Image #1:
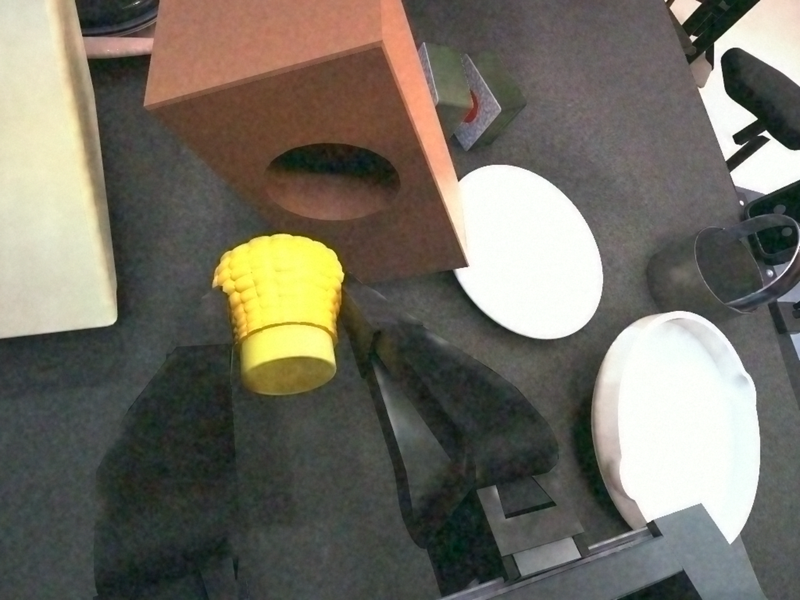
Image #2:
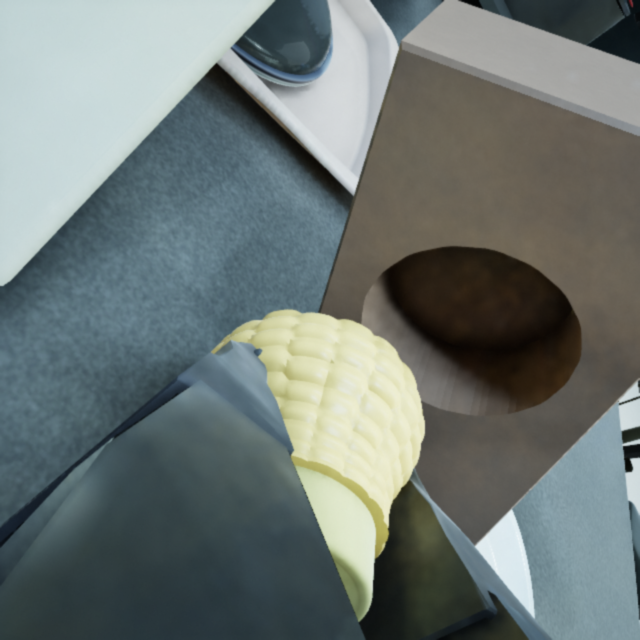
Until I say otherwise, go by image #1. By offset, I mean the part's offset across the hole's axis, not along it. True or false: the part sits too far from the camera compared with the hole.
True

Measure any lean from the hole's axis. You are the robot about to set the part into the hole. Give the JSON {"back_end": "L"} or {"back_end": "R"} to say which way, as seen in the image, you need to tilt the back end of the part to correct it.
{"back_end": "L"}

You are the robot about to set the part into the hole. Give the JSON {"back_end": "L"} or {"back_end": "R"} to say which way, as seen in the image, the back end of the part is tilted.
{"back_end": "R"}

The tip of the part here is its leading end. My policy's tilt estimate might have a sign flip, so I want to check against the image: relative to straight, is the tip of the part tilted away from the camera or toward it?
The tip is tilted away from the camera.

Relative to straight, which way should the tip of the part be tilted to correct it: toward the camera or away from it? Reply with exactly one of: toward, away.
toward

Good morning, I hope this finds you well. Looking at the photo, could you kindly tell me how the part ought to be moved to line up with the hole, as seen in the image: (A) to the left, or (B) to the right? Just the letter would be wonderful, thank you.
B

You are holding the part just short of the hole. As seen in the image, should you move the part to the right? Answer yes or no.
Yes

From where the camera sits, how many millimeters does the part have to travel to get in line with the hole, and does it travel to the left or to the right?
16 mm, to the right
